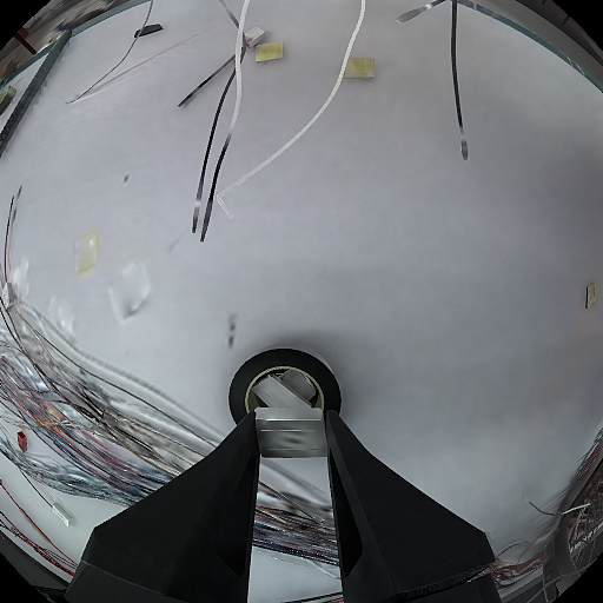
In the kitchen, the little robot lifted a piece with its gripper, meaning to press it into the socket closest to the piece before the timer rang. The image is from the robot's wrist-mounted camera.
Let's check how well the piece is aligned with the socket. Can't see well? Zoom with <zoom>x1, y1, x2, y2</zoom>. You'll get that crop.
<zoom>200, 300, 390, 490</zoom>
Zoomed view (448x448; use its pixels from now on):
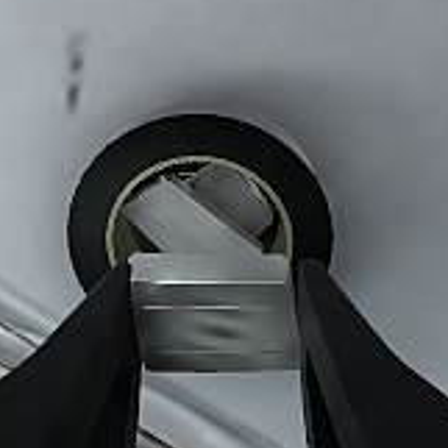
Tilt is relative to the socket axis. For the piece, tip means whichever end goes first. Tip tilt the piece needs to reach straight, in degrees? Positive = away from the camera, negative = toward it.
+13°
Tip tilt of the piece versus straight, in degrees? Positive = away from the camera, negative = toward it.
-13°
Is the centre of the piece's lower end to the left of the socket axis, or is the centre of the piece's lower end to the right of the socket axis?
Right
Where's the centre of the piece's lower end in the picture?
[219, 298]
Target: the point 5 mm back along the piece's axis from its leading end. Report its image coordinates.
[219, 317]
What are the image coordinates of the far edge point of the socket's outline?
[191, 322]
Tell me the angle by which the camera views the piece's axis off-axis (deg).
39
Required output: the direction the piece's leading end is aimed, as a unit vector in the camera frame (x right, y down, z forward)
[-0.01, -0.21, 0.98]
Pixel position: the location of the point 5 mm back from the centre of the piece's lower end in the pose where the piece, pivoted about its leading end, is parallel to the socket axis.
[218, 311]
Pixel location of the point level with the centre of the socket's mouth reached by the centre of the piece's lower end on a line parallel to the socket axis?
[222, 245]
